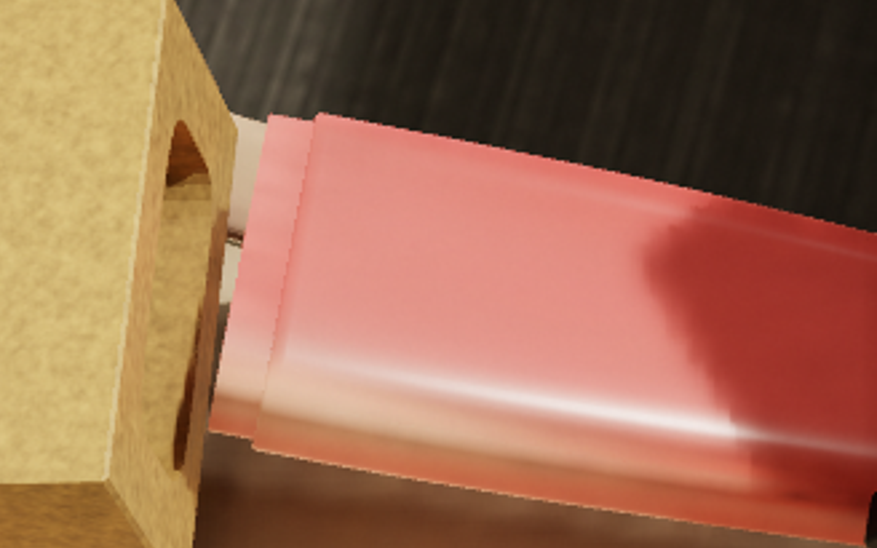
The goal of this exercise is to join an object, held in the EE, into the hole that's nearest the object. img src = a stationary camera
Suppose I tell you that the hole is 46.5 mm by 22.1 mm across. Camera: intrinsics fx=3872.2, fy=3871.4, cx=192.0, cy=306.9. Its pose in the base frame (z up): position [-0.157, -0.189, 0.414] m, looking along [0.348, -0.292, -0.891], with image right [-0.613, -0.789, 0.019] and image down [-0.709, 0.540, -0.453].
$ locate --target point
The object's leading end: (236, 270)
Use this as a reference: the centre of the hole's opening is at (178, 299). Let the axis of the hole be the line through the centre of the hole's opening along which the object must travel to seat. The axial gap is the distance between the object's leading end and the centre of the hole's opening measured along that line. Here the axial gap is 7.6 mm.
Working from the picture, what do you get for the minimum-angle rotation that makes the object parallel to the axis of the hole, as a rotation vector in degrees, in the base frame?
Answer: [-13, 14, 4]
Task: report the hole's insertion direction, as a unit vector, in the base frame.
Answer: [0.66, 0.69, -0.28]
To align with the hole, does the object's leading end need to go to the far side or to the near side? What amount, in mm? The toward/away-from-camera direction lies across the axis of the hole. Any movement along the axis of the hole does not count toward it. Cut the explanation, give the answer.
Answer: 1.5 mm to the near side
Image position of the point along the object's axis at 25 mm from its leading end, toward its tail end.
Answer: (426, 306)
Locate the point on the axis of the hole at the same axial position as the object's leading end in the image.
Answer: (234, 297)
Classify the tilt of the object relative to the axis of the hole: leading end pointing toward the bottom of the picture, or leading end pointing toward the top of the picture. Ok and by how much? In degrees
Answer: 12.5° up
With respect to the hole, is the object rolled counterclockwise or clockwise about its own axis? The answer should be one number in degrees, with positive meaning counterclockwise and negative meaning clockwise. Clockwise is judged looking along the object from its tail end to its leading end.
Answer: -0.5
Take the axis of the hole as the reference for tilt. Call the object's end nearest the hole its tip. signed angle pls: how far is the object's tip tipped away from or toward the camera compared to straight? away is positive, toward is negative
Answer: -15.6°
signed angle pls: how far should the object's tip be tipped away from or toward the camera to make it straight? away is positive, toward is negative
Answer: +15.6°
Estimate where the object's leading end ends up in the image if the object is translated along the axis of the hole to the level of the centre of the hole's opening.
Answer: (180, 272)
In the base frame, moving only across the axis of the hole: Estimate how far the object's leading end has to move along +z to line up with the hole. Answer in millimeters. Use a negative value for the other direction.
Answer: -0.3
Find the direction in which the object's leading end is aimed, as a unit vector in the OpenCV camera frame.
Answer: [-0.98, -0.19, 0.00]
